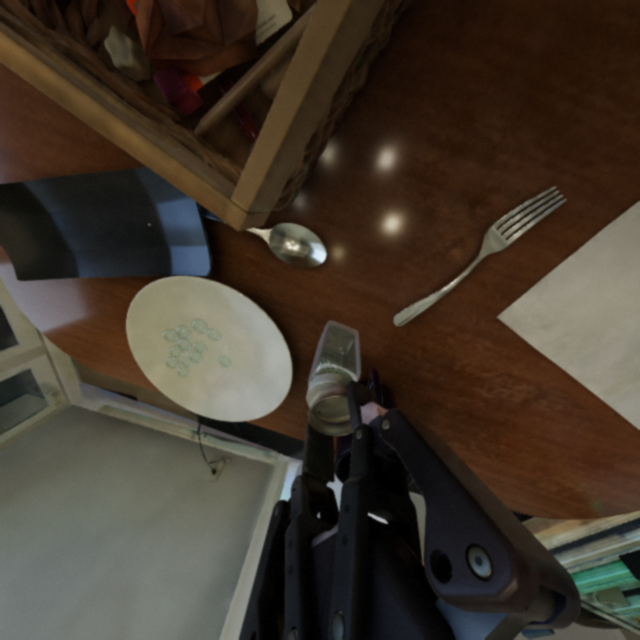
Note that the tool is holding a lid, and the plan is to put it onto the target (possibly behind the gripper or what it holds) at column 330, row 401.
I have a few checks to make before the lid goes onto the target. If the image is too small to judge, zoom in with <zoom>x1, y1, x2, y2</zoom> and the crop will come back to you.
<zoom>280, 330, 410, 460</zoom>
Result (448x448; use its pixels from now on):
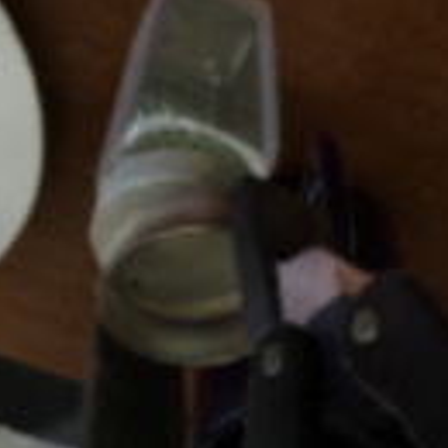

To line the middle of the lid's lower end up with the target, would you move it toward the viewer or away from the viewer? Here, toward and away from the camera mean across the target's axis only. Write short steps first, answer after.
Leading end at (195, 256), target at (174, 246)
Gap along the axis ≈ 6.3 mm
Pushed straight on, it lands at (197, 235)
Its miss has a component of 14.2 px toward the viewer
Scale that way ≈ 3.2 px/mm
Offset = 14.2 / 3.2 = 4.4 mm
=> away

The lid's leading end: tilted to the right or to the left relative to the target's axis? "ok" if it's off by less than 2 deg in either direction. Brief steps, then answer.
Leading end at (195, 256)
10 mm back along its center line: (200, 295)
If it were straight, that would be at (192, 294)
The difference has a component of 8.4 px to the right
At about 4.79 px/mm, that's 8.4 / 4.79 = 1.8 mm
Its tail end leans asin(1.8 / 10) = 10° that way, so its leading end points to the left
=> left

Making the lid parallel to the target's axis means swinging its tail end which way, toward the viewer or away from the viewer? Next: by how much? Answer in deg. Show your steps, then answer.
If it were straight, the lid would be seen about 47° from end-on
It's seen about 50° from end-on
Its tail end leans 50 - 47 = 3° away from the viewer, so its leading end points toward the viewer
=> 3 deg toward
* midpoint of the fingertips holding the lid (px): (201, 263)
